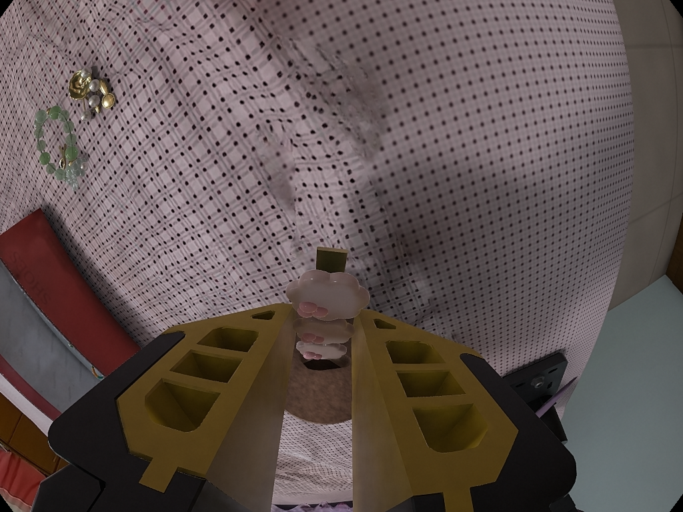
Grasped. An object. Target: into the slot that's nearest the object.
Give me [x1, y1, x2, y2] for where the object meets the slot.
[270, 270, 380, 380]
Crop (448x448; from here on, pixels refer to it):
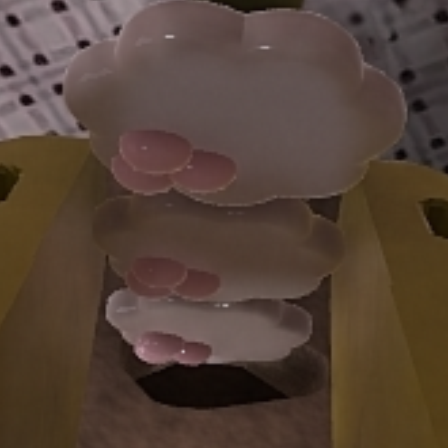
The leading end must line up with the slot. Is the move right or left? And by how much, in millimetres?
right, 2 mm
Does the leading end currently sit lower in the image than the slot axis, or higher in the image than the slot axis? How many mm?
0 mm
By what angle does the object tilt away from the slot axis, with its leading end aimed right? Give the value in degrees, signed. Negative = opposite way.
1
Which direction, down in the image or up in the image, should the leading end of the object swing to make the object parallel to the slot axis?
up
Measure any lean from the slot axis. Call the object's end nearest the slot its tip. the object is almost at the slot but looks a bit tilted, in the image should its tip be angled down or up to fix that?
its tip should be angled up.
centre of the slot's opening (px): (224, 361)
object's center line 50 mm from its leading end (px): (230, 153)
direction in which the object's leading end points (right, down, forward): [-0.10, 0.57, 0.82]
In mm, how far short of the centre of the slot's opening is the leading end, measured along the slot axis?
Unclear from nearly end-on: roughly 1 to 15 mm. A side view would help.
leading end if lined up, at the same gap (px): (226, 357)
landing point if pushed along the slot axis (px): (203, 357)
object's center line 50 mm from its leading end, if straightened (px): (243, 214)
